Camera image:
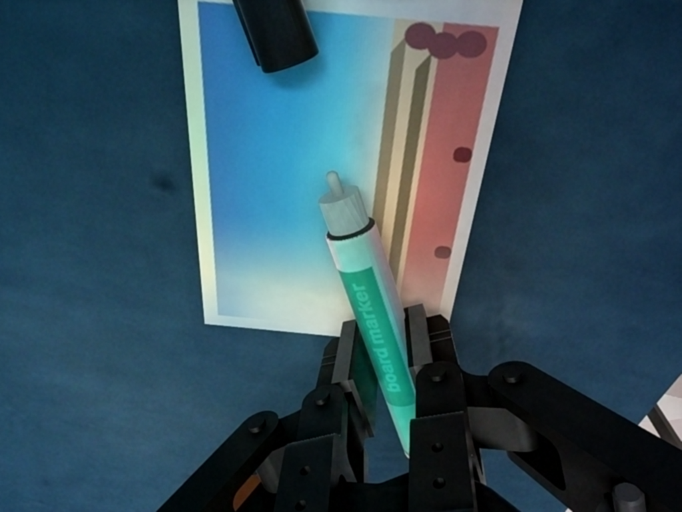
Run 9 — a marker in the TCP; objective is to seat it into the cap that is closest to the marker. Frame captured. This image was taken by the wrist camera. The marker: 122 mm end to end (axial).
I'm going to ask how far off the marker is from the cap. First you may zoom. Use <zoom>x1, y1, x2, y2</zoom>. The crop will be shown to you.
<zoom>100, 0, 460, 360</zoom>
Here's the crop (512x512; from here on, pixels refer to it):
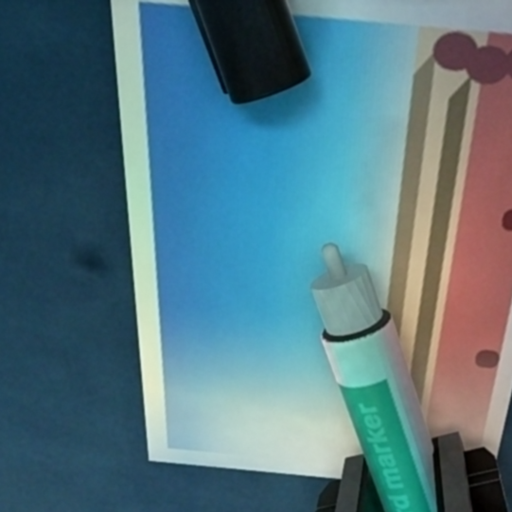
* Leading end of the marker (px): [327, 242]
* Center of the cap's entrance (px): [272, 90]
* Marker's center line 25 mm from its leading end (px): [363, 349]
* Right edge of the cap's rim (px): [307, 77]
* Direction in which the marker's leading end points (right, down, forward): [-0.31, -0.86, -0.41]
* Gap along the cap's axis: 30.5 mm
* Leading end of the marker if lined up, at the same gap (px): [322, 234]
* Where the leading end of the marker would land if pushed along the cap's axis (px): [275, 93]

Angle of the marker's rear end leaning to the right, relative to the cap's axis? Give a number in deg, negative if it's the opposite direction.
-0.3

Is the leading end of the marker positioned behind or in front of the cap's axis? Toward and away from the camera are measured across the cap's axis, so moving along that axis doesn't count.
In front

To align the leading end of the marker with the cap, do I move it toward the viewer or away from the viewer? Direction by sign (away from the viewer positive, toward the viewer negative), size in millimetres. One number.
6.4

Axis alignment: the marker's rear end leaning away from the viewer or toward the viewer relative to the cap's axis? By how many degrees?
4.0 degrees toward

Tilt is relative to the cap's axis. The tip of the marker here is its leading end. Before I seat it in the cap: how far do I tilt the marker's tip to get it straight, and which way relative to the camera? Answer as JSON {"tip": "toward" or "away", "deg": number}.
{"tip": "toward", "deg": 4.0}
